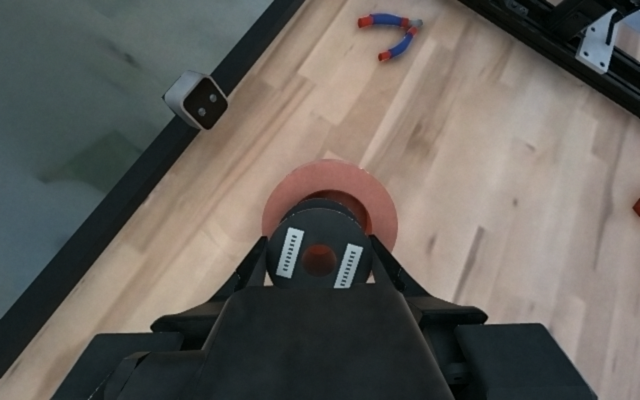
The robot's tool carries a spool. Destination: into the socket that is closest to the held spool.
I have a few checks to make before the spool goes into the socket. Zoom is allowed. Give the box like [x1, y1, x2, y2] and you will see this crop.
[250, 140, 430, 320]
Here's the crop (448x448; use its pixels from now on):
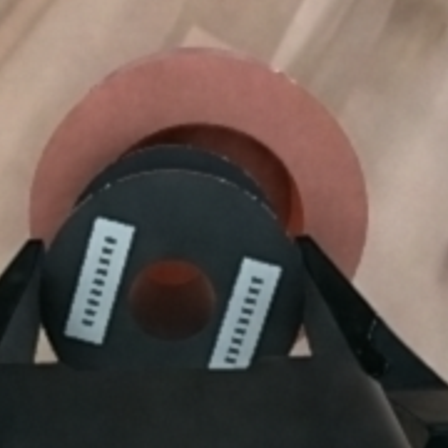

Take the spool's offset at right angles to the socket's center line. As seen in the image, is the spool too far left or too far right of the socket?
Too far left

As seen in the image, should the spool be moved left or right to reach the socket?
Right

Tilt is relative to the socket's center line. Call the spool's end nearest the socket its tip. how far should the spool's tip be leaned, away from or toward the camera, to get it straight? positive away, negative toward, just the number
-4°

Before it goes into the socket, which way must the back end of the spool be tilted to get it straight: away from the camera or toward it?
The back end must be tilted 4° away from the camera.

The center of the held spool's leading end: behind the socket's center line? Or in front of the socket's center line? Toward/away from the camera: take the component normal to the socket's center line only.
behind
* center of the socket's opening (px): x=198, y=226
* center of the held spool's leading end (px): x=172, y=251
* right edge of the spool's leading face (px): x=281, y=248
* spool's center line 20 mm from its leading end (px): x=172, y=276
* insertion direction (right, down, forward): [0.01, -0.25, 0.97]
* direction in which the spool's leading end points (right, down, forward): [0.01, -0.19, 0.98]
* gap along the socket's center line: 11 mm
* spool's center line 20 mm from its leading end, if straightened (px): x=172, y=280
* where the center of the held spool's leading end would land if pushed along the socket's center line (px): x=173, y=238
